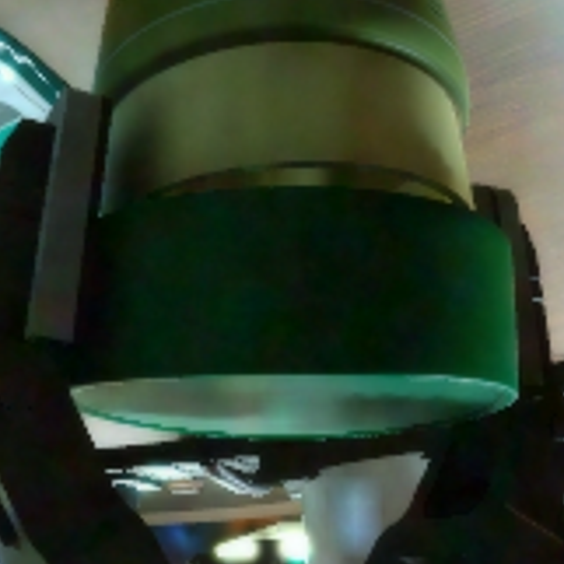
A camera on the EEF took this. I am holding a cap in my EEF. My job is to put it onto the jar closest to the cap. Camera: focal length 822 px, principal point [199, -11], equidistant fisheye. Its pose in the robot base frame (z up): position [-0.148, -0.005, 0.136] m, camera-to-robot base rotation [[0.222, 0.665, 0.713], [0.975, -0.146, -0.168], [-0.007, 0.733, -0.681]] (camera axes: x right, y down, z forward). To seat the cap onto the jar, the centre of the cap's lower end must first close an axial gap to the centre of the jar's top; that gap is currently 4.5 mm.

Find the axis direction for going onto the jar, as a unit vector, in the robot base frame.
[0.00, 0.00, -1.00]
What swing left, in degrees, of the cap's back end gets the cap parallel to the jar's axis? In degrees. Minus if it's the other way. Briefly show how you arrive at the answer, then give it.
Leading end at [288, 272]
20 mm back along its center line: [287, 398]
If it were straight, that would be at [294, 396]
The difference has a component of 7.2 px left
At about 6.9 px/mm, that's 7.2 / 6.9 = 1.0 mm
Its back end leans asin(1.0 / 20) = 3° that way, so its leading end points right
=> -3
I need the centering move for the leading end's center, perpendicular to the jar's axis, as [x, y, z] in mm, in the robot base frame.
[4.1, -0.4, 0.0]
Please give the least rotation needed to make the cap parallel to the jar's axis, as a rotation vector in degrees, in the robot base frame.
[-4, -5, 0]
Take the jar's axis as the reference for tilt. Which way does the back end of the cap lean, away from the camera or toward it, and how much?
Away from the camera, 5 degrees.
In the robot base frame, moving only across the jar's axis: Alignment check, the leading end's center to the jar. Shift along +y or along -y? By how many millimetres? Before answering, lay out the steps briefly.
Move right ≈ 0.1 mm, along [0.11, 0.99, 0.00]
Move farther from the camera ≈ 4.1 mm, along [0.99, -0.11, 0.00]
y: 0.1 × 0.99 + 4.1 × -0.11 = -0.4 mm
=> -y, 0.4 mm
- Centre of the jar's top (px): [288, 257]
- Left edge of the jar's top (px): [100, 264]
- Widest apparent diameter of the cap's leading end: 443 px
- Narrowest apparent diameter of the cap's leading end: 140 px
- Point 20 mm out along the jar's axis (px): [293, 374]
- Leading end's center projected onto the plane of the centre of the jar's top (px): [287, 247]
